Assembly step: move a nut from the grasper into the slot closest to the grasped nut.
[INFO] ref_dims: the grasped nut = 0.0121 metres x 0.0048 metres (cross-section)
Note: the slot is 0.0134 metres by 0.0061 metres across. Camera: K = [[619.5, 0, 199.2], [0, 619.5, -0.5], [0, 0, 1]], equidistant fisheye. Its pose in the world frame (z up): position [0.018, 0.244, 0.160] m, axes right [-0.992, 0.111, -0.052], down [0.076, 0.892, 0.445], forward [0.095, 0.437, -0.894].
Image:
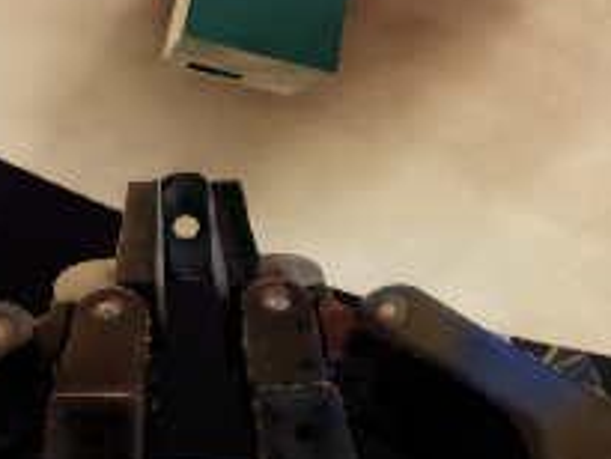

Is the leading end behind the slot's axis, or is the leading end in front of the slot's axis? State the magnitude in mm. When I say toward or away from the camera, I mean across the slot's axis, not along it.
Unclear from this view: somewhere between 4 mm in front and 9 mm behind. I'd look again from closer, or from another side.
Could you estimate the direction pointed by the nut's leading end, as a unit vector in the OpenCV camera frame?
[-0.05, -0.95, 0.32]
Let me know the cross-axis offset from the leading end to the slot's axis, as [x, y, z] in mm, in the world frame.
[-2.5, -1.0, 1.7]
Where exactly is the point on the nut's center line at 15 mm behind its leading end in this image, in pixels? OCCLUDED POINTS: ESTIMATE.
[187, 235]
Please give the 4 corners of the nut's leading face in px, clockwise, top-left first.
[160, 173], [204, 171], [206, 172], [163, 174]
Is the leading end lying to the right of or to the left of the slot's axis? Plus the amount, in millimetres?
2 mm left
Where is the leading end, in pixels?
[183, 173]
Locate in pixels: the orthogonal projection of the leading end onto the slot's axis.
[193, 174]
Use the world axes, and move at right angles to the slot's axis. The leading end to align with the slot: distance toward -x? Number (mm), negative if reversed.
3
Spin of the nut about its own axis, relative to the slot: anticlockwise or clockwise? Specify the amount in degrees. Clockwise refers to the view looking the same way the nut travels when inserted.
Unclear from this view: somewhere between 7° anticlockwise and 35° anticlockwise. A closer look or another angle would help.
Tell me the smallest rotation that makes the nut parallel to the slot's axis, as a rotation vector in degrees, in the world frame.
[3, 10, -10]
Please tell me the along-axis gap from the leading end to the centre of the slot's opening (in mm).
25
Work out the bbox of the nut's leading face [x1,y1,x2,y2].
[160, 171, 206, 174]
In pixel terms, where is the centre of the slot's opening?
[214, 71]
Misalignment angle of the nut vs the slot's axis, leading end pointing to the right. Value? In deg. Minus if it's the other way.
-15
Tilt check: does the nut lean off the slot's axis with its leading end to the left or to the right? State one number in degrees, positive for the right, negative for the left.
-15
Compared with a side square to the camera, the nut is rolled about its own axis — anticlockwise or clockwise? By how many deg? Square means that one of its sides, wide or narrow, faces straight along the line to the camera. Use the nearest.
Unclear from this view: probably between 1° clockwise and 26° anticlockwise. I'd look again from closer, or from another side.
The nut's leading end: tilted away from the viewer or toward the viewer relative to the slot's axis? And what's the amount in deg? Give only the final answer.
1° toward
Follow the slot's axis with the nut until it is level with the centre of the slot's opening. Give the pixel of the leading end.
[205, 72]
